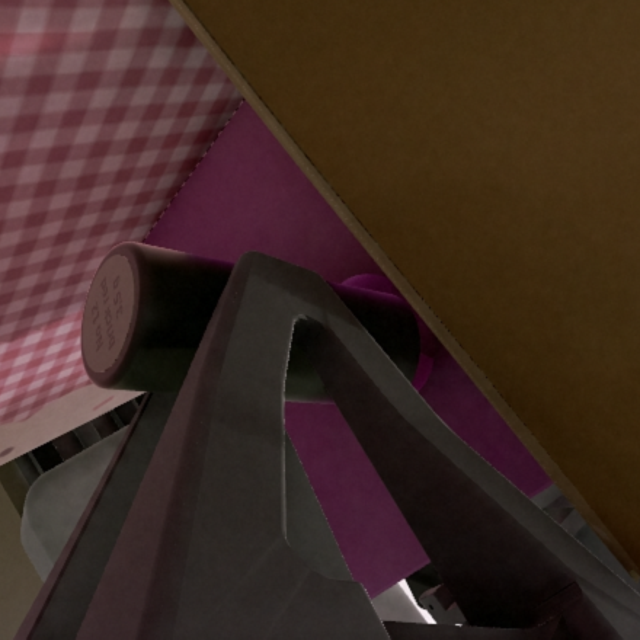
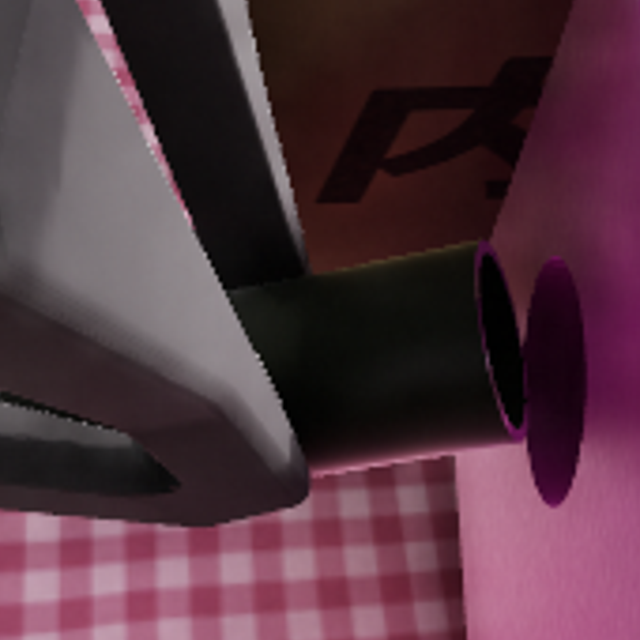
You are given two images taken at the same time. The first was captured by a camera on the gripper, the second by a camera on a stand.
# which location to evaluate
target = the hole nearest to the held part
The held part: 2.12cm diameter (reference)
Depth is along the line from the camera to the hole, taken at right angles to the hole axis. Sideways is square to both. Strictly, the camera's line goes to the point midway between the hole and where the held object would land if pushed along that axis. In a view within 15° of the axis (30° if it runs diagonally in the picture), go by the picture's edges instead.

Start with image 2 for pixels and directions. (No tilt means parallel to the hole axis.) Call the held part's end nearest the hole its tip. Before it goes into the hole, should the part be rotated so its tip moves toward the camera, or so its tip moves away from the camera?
It should be rotated so its tip moves away from the camera.

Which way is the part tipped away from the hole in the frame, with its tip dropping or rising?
rising

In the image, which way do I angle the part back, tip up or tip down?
Tip down

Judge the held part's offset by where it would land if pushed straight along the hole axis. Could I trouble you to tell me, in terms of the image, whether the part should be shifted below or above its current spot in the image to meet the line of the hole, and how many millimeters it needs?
Below, 4.1 mm

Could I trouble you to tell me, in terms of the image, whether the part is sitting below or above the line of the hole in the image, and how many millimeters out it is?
Above, 4.1 mm

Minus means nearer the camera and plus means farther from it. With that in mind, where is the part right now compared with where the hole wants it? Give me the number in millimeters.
-1.1 mm

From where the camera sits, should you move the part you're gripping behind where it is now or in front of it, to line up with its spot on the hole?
Behind
